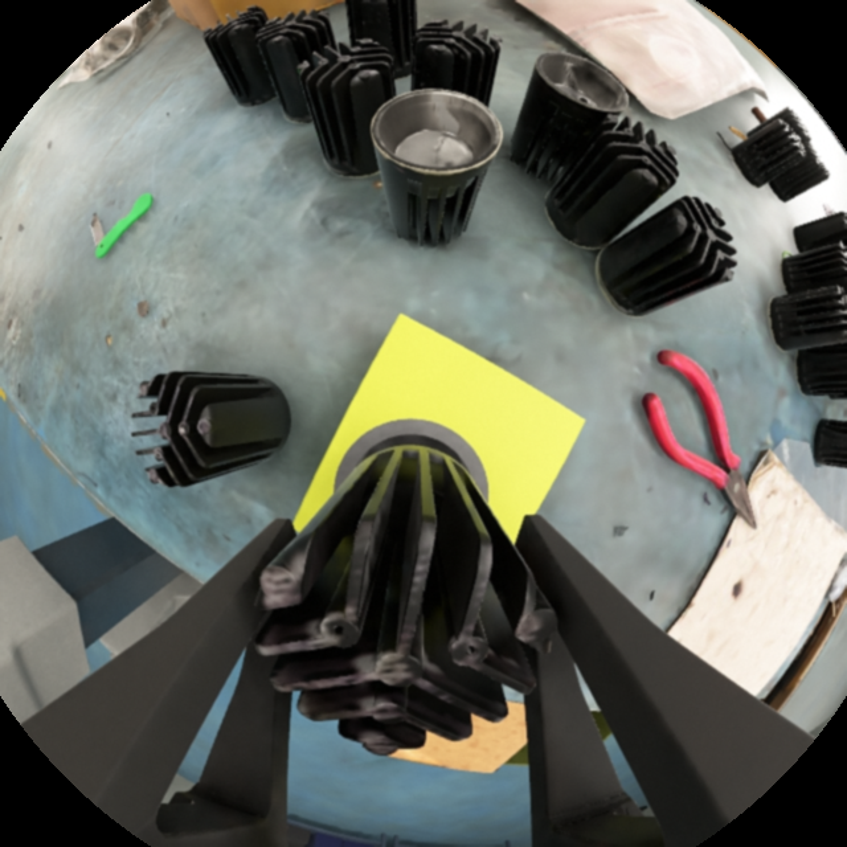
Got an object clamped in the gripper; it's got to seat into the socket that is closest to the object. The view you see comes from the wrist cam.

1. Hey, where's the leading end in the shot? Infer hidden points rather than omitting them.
[410, 518]
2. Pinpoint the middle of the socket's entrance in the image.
[411, 497]
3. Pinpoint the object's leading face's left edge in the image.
[337, 513]
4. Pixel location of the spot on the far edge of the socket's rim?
[408, 554]
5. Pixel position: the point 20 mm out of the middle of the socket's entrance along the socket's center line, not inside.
[410, 513]
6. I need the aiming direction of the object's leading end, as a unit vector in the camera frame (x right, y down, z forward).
[-0.02, -0.02, 1.00]
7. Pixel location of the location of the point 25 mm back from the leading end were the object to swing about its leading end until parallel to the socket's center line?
[408, 548]
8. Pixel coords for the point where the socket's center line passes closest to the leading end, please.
[410, 515]
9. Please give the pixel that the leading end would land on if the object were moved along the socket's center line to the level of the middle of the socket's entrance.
[410, 499]
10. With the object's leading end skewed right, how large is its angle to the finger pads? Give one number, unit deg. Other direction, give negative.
0
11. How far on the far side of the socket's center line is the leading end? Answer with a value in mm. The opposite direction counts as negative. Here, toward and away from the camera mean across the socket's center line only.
0.9
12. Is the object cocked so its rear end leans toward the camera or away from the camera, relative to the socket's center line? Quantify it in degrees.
toward, 3 deg
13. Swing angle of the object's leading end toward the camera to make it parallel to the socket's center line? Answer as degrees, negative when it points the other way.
3
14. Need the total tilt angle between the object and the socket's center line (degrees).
3 deg
